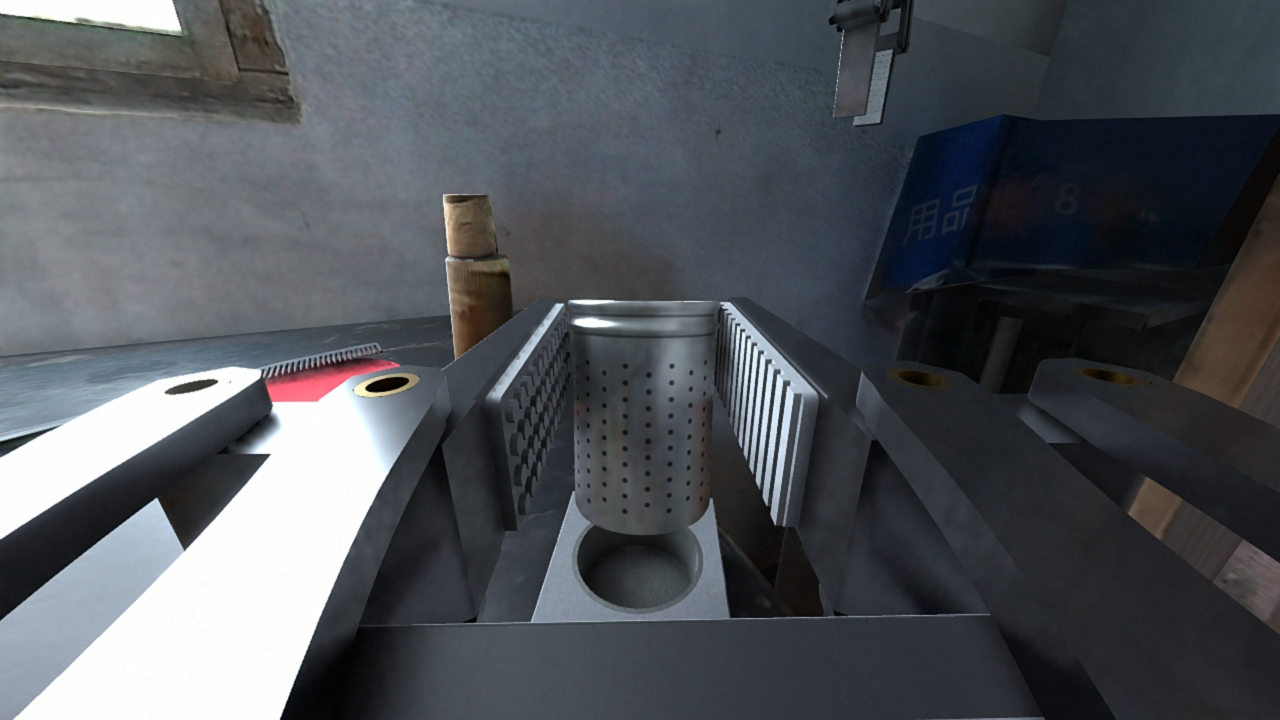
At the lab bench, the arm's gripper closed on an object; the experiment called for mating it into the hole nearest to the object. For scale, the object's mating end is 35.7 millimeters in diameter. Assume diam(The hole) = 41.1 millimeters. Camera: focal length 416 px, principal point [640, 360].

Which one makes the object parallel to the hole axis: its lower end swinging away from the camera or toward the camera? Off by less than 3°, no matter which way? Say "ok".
away

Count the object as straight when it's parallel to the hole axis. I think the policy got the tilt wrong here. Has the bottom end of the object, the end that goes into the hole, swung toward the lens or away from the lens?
toward

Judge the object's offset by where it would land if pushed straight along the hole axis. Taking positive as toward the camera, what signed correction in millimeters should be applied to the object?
-17.6 mm

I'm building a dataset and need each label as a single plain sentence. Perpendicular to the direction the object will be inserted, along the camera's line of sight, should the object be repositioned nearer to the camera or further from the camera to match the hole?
It should be repositioned further from the camera.
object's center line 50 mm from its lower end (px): [644, 316]
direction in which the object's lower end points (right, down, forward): [-0.01, 0.99, 0.14]
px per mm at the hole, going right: 2.9
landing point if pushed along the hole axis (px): [640, 599]
